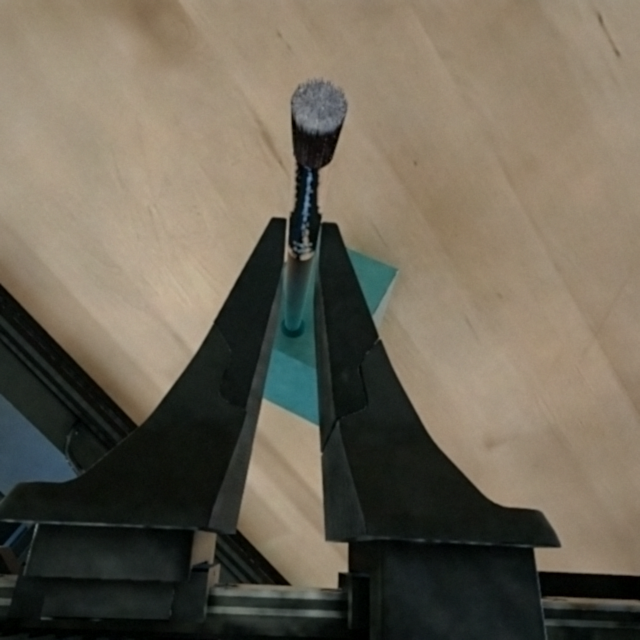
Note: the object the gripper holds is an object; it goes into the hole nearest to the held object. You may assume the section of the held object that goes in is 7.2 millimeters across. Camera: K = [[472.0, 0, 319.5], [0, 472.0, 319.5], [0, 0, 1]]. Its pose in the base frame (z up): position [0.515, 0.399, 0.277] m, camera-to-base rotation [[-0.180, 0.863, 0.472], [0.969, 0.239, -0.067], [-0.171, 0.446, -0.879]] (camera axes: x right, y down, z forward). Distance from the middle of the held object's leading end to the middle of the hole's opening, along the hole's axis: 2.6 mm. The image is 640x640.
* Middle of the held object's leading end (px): (292, 324)
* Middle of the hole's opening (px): (293, 327)
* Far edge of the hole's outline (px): (293, 316)
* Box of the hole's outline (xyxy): [280, 316, 306, 337]
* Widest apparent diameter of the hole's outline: 26 px
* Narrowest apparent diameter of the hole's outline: 21 px
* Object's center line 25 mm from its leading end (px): (294, 307)
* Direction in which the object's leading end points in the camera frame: [-0.09, 0.25, 0.96]
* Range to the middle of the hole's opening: 20.5 cm
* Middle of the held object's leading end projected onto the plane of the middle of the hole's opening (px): (292, 327)

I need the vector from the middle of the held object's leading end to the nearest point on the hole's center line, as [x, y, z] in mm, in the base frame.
[-0.2, 0.3, -0.3]

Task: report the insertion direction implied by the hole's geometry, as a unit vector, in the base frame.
[0.90, 0.00, -0.43]

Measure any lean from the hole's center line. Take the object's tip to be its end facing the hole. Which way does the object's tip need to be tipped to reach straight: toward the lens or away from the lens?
Toward the lens, by 21°.

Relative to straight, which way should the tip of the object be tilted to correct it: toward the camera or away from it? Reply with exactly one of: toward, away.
toward
